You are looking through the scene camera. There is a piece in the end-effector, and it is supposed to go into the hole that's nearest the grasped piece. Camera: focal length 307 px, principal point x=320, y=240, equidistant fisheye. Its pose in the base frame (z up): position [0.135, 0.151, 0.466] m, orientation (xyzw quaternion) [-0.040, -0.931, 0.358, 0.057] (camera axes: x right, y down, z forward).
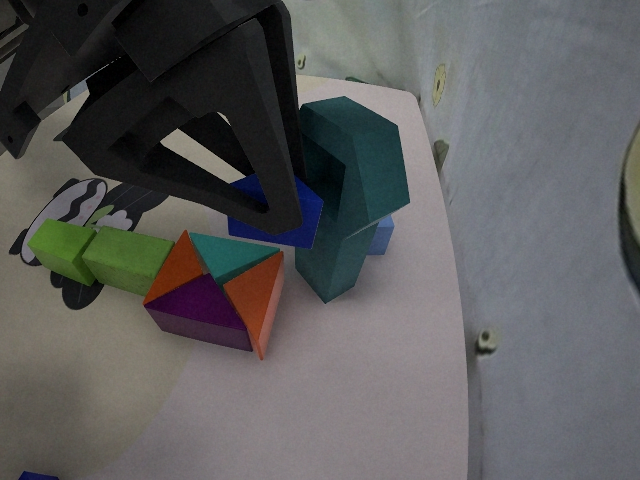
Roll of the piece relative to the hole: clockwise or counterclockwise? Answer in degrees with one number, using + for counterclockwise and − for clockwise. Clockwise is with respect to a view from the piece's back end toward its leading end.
-5
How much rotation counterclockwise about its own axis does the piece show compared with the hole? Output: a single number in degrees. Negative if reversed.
-5
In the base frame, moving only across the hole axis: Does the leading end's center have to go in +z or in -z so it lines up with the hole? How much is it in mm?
11.2 mm +z
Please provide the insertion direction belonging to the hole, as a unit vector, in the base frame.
[-0.87, -0.50, 0.00]
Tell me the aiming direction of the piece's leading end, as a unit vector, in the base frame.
[-0.82, -0.57, -0.06]
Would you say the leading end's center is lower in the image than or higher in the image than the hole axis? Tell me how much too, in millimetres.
7.9 mm lower
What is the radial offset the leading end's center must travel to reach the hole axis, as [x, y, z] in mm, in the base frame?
[0.0, 0.0, 11.2]
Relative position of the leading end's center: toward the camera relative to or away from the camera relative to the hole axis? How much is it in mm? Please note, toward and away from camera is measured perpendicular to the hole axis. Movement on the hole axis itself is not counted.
8.0 mm away
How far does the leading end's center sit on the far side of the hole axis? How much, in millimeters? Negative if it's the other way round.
+8.0
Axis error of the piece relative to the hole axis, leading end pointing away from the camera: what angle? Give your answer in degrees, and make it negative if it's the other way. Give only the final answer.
+6
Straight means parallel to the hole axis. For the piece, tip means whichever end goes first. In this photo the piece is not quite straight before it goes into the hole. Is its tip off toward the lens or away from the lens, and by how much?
Away from the lens, 6°
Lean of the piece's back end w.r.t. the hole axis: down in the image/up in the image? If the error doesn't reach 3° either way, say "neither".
neither
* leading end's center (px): x=297, y=206
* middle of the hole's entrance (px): x=319, y=177
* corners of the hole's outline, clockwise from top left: x=301, y=132, x=346, y=165, x=336, y=223, x=299, y=187
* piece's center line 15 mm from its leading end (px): x=268, y=220
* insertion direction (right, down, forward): [0.80, -0.40, 0.45]
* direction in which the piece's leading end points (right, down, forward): [0.74, -0.41, 0.53]
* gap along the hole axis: 10.4 mm
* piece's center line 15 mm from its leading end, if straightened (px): x=266, y=219
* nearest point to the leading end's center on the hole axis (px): x=298, y=185
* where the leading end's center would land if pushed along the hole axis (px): x=317, y=198
